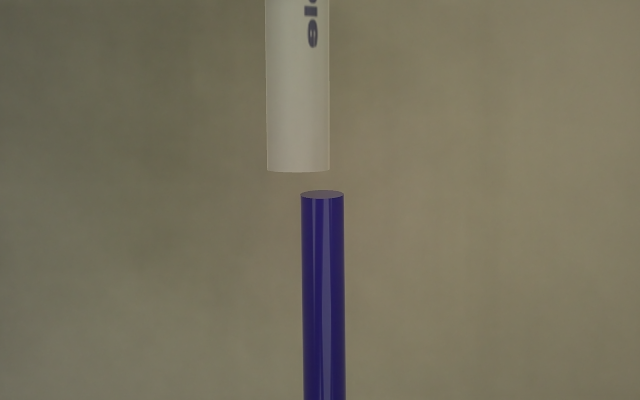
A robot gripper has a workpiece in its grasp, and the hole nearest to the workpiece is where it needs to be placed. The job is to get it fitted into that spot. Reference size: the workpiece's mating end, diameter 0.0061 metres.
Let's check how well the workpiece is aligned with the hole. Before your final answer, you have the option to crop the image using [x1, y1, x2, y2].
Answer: [190, 20, 530, 360]
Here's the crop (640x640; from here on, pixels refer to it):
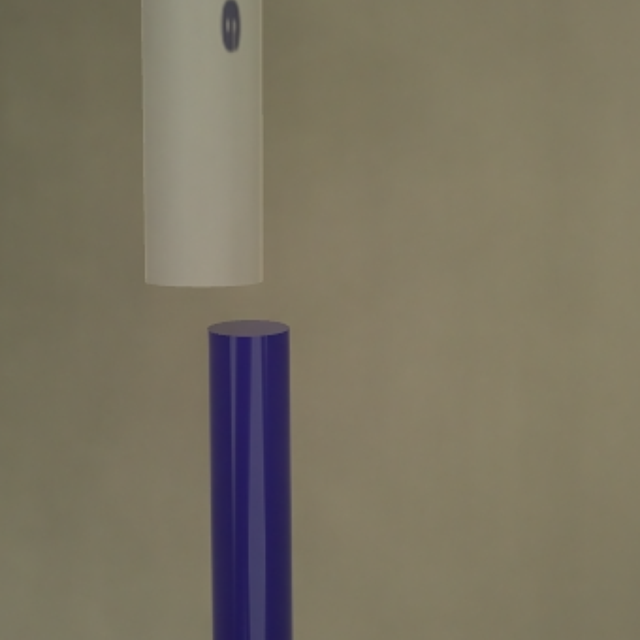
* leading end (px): (248, 327)
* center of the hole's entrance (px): (203, 281)
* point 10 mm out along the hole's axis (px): (204, 421)
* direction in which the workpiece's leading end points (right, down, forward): [-0.01, -0.98, -0.21]
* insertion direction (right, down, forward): [0.00, -0.99, -0.14]
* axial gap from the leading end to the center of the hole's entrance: 3.7 mm
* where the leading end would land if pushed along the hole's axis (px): (248, 277)
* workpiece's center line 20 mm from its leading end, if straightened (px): (249, 592)

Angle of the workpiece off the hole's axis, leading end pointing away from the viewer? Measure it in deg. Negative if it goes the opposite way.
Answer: -4

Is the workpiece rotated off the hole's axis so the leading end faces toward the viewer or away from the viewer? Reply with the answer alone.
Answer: toward

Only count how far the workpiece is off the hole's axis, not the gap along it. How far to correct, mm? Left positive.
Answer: 3.2 mm

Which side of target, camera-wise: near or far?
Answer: Far.

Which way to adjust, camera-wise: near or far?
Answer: Near.
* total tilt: 4°
